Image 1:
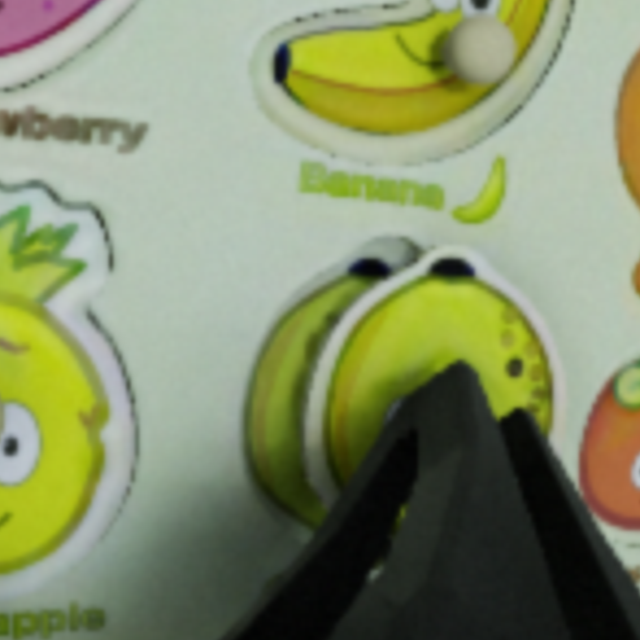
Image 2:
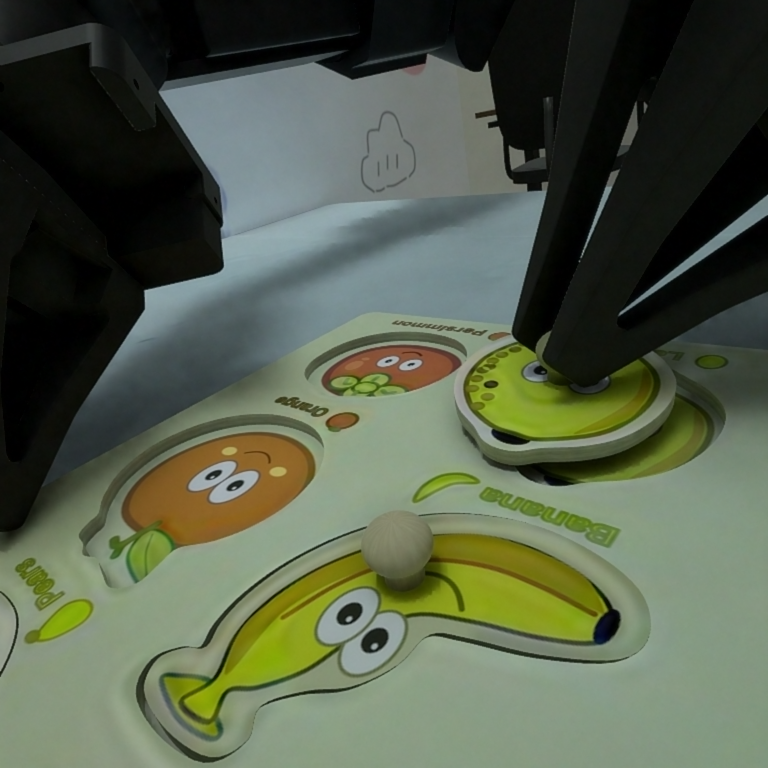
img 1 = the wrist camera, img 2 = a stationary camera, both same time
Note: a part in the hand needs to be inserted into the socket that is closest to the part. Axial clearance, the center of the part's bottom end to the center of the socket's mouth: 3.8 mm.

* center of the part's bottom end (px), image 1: (434, 416)
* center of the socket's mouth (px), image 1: (376, 410)
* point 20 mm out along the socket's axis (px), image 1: (432, 435)
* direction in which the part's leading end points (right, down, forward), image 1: [-0.45, -0.19, 0.87]
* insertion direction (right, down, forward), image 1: [-0.54, -0.24, 0.81]
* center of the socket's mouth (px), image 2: (598, 412)
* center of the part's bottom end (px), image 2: (558, 391)
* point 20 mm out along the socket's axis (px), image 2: (595, 333)
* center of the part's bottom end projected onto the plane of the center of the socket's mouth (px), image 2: (559, 404)
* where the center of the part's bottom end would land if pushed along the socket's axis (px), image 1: (424, 411)

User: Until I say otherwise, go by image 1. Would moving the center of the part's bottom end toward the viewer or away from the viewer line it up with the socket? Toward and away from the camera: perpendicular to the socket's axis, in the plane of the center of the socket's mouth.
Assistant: toward

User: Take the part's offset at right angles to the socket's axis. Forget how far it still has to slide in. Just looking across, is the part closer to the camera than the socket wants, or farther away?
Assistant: farther away

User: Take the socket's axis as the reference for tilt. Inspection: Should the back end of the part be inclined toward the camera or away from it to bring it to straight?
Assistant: The back end should be inclined 7° away from the camera.

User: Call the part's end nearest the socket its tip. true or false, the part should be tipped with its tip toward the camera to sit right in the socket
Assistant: true

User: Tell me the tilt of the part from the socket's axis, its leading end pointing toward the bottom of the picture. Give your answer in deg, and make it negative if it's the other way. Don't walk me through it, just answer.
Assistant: +1

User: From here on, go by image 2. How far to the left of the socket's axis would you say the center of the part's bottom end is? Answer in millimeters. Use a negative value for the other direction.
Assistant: +8

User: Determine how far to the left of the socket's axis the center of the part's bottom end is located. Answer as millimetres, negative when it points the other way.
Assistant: +8
